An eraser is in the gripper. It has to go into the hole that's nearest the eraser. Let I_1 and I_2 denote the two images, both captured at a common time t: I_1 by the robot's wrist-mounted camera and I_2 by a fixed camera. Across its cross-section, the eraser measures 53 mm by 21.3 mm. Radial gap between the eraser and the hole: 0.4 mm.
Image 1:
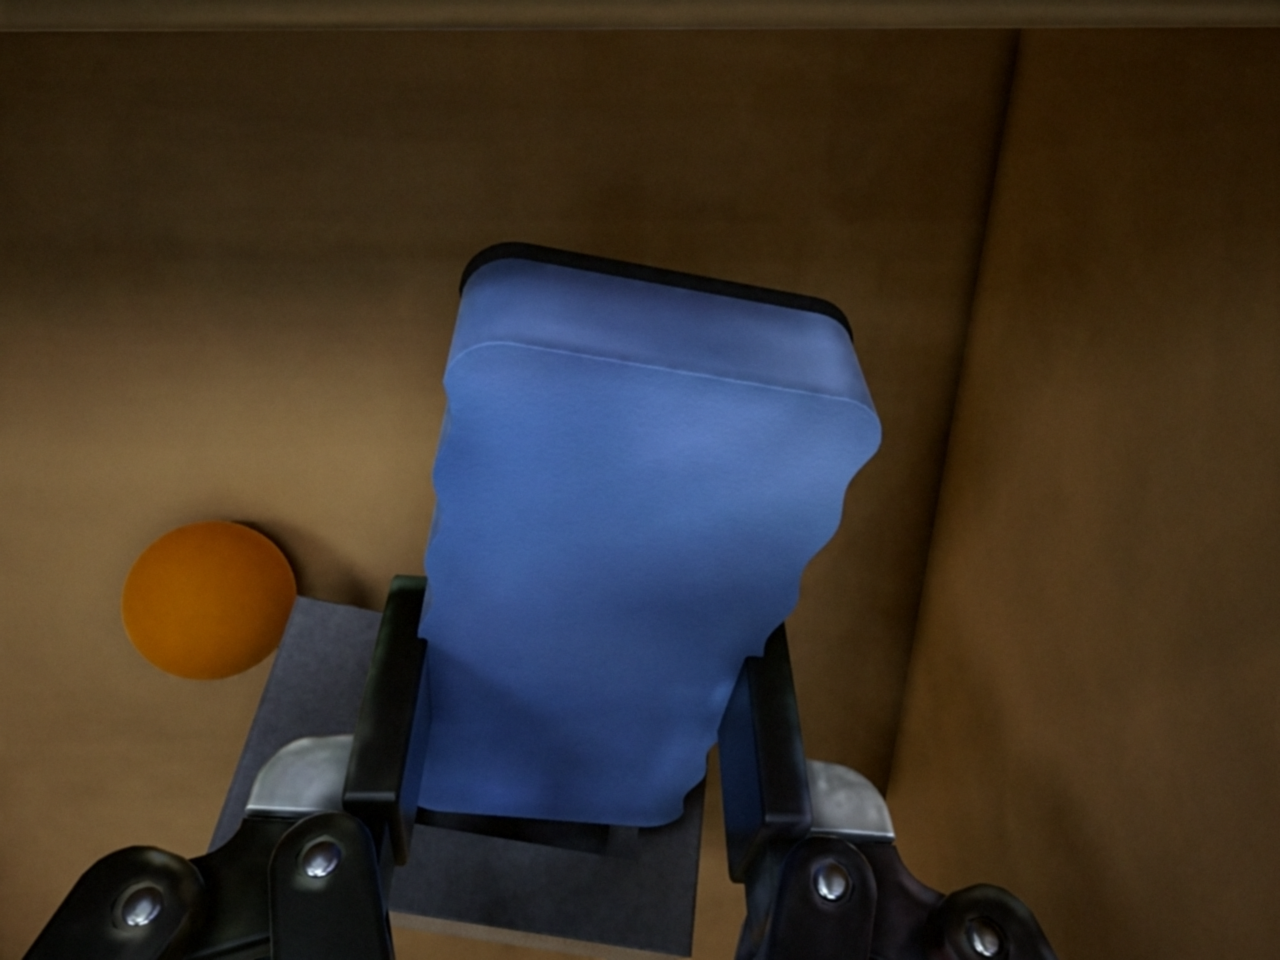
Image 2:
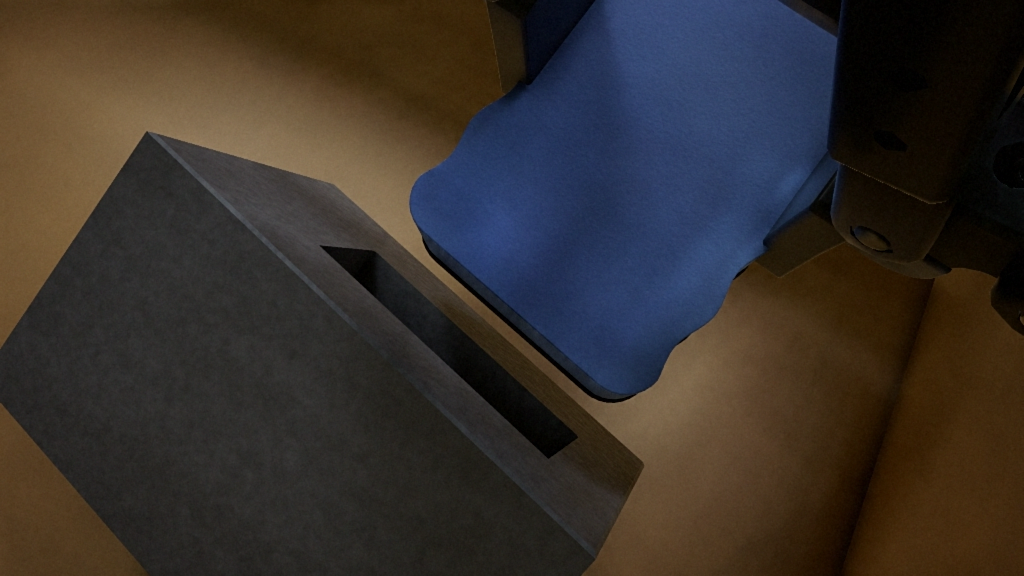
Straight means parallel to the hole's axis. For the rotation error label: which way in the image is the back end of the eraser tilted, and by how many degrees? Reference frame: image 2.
Right, 3°
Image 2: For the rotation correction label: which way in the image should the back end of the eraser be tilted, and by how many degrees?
Left, 3°
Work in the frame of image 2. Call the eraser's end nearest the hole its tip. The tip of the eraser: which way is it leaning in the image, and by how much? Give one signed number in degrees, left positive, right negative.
3°
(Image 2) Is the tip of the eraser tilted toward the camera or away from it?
toward
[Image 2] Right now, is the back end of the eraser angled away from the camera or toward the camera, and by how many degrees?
Away from the camera, 17 degrees
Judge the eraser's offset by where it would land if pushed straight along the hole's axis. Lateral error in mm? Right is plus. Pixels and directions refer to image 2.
5 mm
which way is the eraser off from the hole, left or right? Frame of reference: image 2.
right
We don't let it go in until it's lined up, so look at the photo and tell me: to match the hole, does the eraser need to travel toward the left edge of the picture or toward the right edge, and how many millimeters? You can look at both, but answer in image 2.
Toward the left edge, 5 mm
